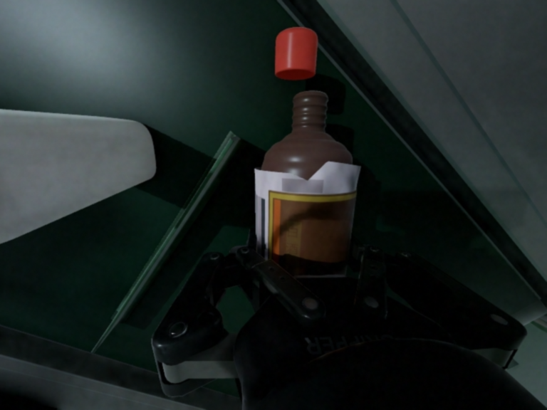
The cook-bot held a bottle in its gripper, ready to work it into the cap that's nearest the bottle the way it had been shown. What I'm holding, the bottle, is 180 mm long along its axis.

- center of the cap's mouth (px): (294, 75)
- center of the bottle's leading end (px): (310, 96)
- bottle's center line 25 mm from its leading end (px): (308, 135)
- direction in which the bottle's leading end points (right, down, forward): [0.02, -0.97, -0.24]
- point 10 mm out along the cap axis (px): (294, 92)
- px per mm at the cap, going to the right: 1.5
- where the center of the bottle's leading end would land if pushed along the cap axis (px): (312, 72)

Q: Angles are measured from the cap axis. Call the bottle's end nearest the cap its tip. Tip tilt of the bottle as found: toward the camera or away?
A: As found, the tip is tilted 9° away from the camera.

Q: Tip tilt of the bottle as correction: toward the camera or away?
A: As correction, the tip should be tilted 9° toward the camera.

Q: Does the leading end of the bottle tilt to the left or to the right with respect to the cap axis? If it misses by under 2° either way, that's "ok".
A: ok

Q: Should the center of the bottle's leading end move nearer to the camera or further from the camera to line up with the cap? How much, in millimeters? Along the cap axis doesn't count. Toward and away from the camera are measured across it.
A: Hard to tell from this view: somewhere between 4.0 mm nearer and 7.0 mm further. A closer look or another angle would help.
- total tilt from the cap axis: 9°
